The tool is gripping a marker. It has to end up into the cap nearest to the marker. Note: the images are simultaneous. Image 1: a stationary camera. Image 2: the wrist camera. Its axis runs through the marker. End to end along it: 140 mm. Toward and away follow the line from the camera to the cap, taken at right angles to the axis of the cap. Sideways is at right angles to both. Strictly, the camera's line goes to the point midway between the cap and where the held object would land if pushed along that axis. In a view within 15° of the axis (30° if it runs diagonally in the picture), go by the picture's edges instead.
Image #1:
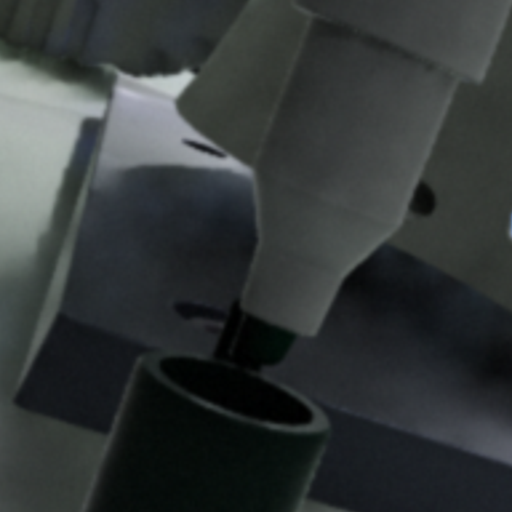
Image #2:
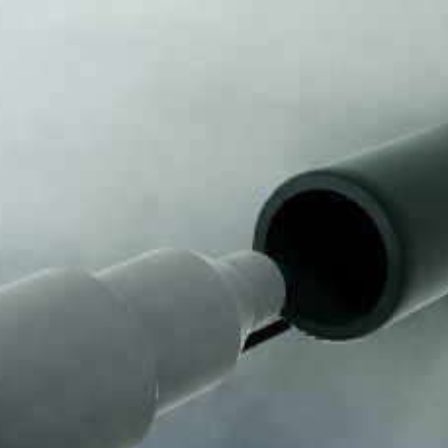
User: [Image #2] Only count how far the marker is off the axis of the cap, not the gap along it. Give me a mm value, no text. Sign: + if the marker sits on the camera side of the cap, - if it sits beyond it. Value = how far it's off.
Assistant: -4.1
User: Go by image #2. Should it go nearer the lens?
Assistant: Yes
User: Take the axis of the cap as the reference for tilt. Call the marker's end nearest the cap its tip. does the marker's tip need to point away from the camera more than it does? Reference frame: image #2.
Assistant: yes
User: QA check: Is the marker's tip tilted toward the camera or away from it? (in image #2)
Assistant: The tip is tilted 4° toward the camera.
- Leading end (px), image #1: (260, 363)
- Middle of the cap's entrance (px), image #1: (236, 391)
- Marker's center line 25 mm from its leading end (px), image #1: (365, 99)
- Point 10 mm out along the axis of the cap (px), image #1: (277, 285)
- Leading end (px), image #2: (281, 274)
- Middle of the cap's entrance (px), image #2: (325, 258)
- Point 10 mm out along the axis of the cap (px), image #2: (272, 282)
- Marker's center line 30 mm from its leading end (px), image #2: (80, 364)
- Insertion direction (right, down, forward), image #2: [0.57, -0.22, 0.79]
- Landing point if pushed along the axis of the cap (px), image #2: (292, 269)
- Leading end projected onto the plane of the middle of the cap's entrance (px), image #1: (252, 385)
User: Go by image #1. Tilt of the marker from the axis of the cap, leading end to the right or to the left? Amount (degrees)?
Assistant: Left, 1°
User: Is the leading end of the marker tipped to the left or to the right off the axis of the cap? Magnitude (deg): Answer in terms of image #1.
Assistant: Left, 1°
